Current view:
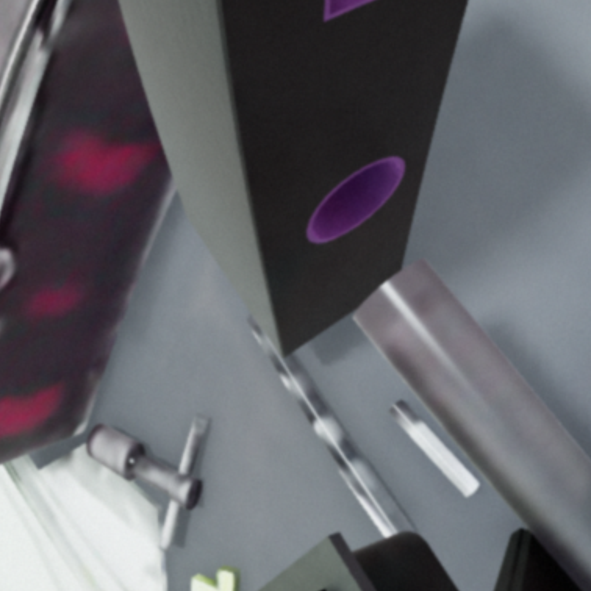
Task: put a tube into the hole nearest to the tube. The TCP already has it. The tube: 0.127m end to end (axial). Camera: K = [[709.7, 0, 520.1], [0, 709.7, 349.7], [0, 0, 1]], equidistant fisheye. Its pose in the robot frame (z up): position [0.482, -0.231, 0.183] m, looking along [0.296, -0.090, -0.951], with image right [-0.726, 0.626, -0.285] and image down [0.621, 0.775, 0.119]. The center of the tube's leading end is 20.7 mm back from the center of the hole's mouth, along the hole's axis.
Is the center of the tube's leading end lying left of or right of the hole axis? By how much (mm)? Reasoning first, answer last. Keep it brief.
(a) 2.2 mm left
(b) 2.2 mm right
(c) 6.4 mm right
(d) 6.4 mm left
Leading end at [384, 283], hole at [356, 201]
Gap along the axis ≈ 20.7 mm
Pushed straight in, it lands at [332, 215]
Its miss has a component of 27.9 px left
Scale that way ≈ 4.39 px/mm
Offset = 27.9 / 4.39 = 6.4 mm
Answer: d
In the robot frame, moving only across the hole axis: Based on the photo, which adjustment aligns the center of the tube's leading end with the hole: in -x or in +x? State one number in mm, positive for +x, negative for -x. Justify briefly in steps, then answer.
Move right ≈ 6.3 mm, along [-0.93, 0.00, -0.36]
Move away from the camera ≈ 2.4 mm, along [0.36, 0.00, -0.93]
x: 6.3 × -0.93 + 2.4 × 0.36 = -5.0 mm
Answer: -5.0
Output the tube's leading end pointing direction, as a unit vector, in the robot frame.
[-0.03, -0.99, 0.11]
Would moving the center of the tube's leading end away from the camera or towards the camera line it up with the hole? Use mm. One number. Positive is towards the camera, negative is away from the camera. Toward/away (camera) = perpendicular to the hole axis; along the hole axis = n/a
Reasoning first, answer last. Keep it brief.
Leading end at [384, 283], hole at [356, 201]
Gap along the axis ≈ 20.7 mm
Pushed straight in, it lands at [332, 215]
Its miss has a component of 4.0 px towards the camera
Scale that way ≈ 1.69 px/mm
Offset = 4.0 / 1.69 = 2.4 mm
Answer: -2.4
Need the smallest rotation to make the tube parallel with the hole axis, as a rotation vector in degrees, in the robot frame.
[6, 0, 1]
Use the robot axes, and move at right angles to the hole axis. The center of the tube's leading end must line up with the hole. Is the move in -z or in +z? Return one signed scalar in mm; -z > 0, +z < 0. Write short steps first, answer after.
Move right ≈ 6.3 mm, along [-0.93, 0.00, -0.36]
Move away from the camera ≈ 2.4 mm, along [0.36, 0.00, -0.93]
z: 6.3 × -0.36 + 2.4 × -0.93 = -4.5 mm
Answer: 4.5
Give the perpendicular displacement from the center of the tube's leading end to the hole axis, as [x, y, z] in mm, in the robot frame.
[-5.0, 0.0, -4.5]
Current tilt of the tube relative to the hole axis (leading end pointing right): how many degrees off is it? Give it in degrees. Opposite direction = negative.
-1
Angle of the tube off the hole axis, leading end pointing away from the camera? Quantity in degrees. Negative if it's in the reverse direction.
-6
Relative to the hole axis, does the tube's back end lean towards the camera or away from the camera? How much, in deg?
Away, 6°
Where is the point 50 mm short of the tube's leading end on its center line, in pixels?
[530, 460]
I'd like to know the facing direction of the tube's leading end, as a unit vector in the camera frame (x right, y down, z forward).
[-0.63, -0.77, -0.02]
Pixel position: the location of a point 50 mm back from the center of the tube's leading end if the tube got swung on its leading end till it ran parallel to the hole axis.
[528, 465]
